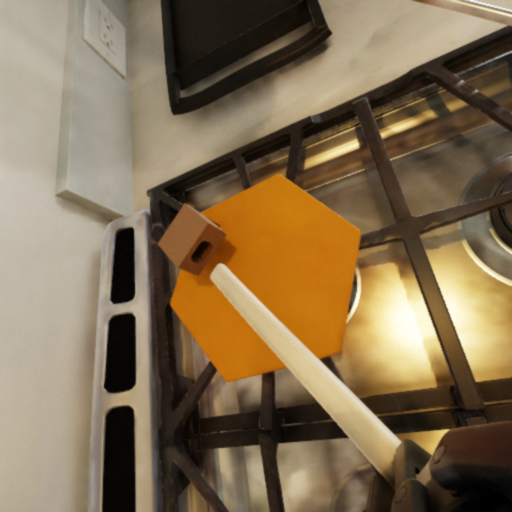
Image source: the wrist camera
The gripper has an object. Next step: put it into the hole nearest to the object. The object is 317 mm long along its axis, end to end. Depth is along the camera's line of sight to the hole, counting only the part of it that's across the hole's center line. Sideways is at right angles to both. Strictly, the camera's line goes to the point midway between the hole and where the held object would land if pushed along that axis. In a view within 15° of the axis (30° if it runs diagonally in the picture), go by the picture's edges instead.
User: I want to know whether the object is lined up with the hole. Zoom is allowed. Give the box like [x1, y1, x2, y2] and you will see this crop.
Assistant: [160, 220, 260, 320]
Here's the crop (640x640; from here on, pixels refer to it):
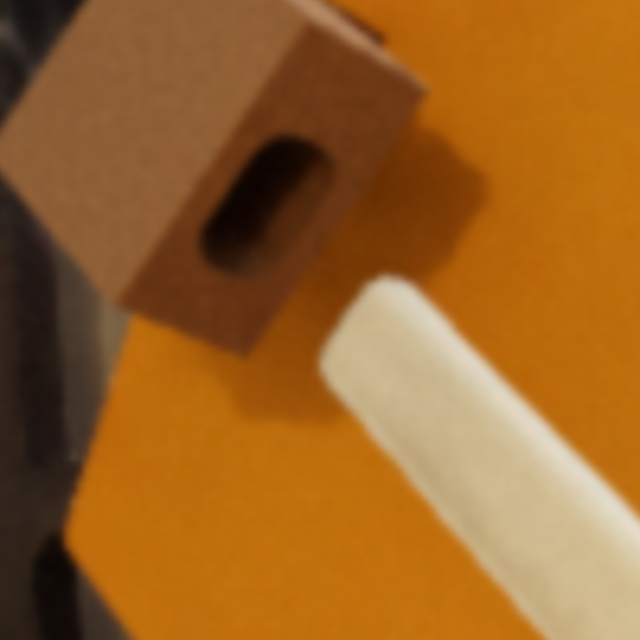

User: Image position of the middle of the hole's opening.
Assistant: (268, 208)

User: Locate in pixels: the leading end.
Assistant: (358, 321)

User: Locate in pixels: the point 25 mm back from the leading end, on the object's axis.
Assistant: (462, 431)

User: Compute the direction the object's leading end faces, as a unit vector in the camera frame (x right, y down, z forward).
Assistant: [-0.55, -0.46, 0.69]

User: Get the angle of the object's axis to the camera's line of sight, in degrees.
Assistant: 43

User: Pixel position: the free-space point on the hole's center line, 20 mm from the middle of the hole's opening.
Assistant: (345, 284)

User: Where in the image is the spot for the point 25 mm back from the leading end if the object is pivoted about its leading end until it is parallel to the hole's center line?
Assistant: (467, 430)

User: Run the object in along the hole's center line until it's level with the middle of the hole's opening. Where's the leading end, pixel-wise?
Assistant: (282, 245)

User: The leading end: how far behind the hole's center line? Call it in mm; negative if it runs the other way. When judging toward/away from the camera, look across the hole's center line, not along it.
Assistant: +6
